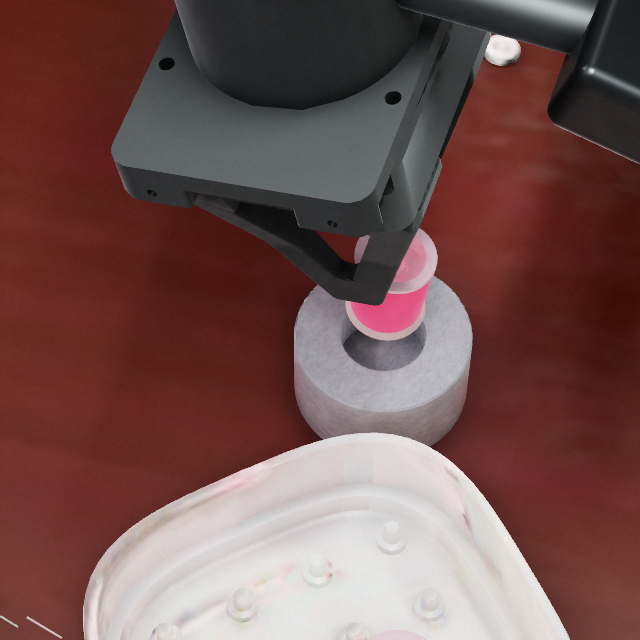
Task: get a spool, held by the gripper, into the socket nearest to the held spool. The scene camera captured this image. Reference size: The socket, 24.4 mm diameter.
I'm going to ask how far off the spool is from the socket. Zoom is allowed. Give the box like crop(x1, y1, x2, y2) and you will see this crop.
crop(280, 200, 480, 400)
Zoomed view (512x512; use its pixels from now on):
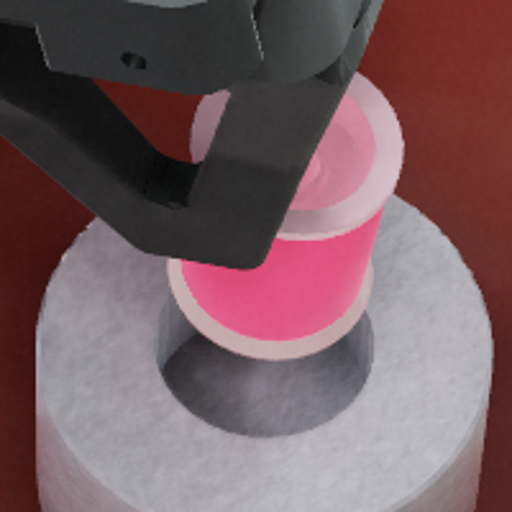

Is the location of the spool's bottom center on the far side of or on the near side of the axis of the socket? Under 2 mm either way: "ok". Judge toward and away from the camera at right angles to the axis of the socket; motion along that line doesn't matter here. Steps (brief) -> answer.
Bottom at (269, 272), socket at (264, 343)
Gap along the axis ≈ 6.3 mm
Pushed straight in, it lands at (267, 303)
Its miss has a component of 40.3 px to the far side
Scale that way ≈ 7.6 px/mm
Offset = 40.3 / 7.6 = 5.3 mm
Answer: Far side

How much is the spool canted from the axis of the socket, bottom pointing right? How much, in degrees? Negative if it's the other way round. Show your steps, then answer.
Bottom at (269, 272)
10 mm back along its center line: (279, 226)
If it were straight, that would be at (272, 222)
The difference has a component of 7.4 px right
At about 9.21 px/mm, that's 7.4 / 9.21 = 0.8 mm
Its top leans asin(0.8 / 10) = 5° that way, so its bottom points left
Answer: -5
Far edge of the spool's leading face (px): (274, 184)
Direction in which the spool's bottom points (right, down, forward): [-0.08, 0.49, 0.87]
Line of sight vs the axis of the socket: 32°
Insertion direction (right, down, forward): [-0.01, 0.54, 0.84]
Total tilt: 5°
